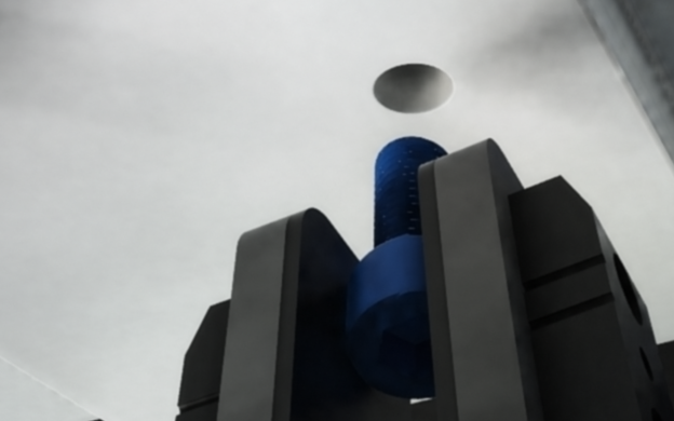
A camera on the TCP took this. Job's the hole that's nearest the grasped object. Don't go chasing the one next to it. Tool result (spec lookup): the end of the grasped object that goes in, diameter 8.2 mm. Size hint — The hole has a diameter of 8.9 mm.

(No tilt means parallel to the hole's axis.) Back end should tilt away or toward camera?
away

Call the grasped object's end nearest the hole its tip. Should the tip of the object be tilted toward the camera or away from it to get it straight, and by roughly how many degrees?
Toward the camera, 20°

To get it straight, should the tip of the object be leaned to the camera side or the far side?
Lean it 20° to the camera side.

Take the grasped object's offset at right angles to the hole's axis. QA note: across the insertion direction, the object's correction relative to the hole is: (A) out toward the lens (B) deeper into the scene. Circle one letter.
B

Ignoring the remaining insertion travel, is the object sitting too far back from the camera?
No.
